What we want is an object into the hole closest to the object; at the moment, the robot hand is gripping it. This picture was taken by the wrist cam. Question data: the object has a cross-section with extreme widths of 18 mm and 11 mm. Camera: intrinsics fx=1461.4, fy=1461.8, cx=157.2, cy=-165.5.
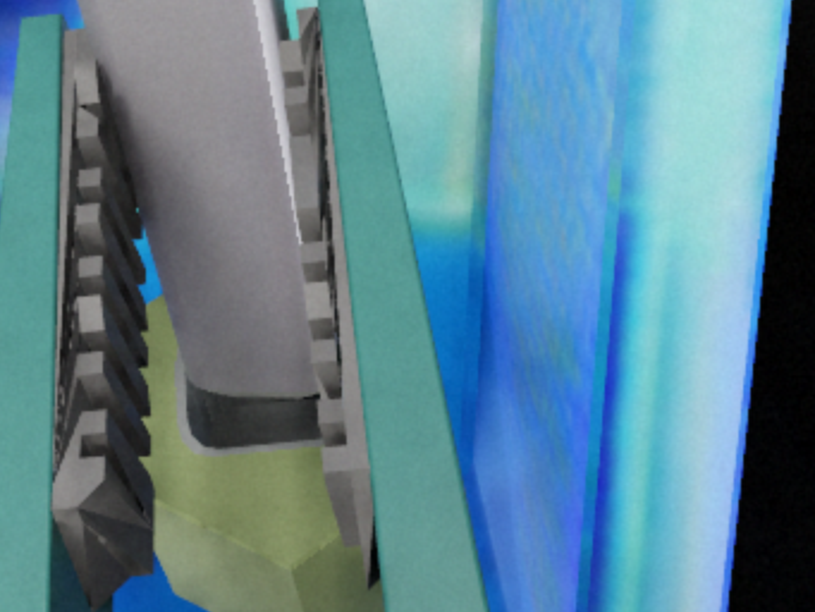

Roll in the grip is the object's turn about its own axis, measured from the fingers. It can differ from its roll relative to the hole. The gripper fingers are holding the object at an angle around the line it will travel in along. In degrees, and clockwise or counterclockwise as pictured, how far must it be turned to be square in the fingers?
6 degrees, counterclockwise
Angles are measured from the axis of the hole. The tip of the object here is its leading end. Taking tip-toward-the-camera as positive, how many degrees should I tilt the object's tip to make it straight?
-5 degrees
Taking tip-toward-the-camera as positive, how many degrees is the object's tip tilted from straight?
5 degrees
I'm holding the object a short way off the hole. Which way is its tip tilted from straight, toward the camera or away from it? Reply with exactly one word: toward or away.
toward
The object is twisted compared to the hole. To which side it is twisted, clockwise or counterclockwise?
Clockwise
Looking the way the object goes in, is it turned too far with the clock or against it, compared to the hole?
With it
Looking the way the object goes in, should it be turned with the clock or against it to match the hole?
Against it
